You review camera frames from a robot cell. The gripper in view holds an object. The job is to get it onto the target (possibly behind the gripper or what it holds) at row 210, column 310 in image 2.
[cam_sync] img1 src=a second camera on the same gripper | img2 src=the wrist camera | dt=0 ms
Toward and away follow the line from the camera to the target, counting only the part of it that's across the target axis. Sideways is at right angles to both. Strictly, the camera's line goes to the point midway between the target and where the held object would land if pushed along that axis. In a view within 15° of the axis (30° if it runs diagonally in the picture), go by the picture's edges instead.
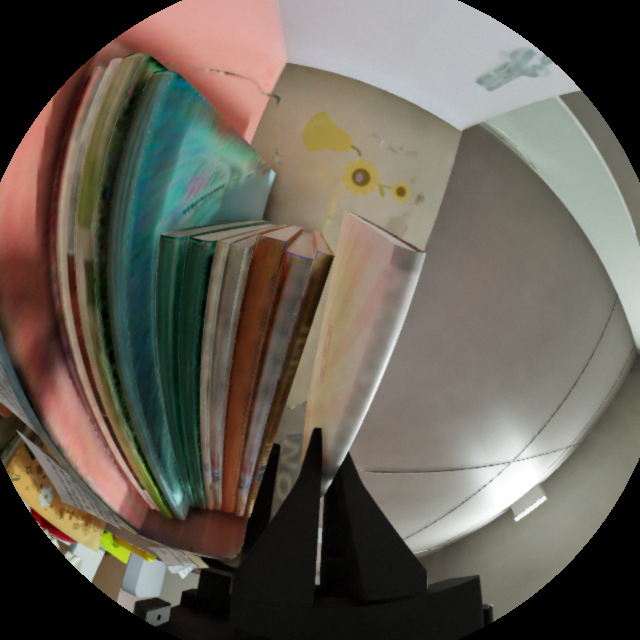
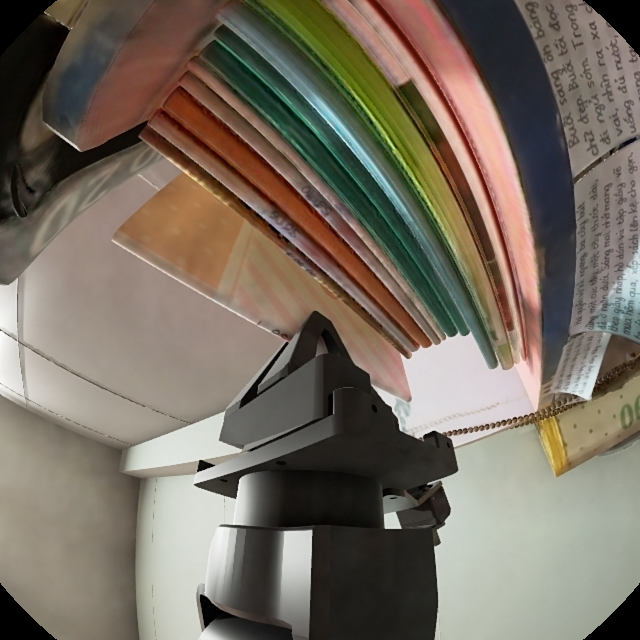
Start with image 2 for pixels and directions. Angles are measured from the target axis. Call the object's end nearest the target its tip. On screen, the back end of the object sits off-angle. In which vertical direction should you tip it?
Up

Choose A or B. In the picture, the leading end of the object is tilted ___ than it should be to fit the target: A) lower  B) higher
B

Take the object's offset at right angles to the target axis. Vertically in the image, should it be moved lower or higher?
Higher

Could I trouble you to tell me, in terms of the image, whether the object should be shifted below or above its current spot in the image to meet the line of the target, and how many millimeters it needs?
Above, 26.1 mm

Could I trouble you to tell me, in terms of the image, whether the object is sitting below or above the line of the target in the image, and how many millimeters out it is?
Below, 26.1 mm
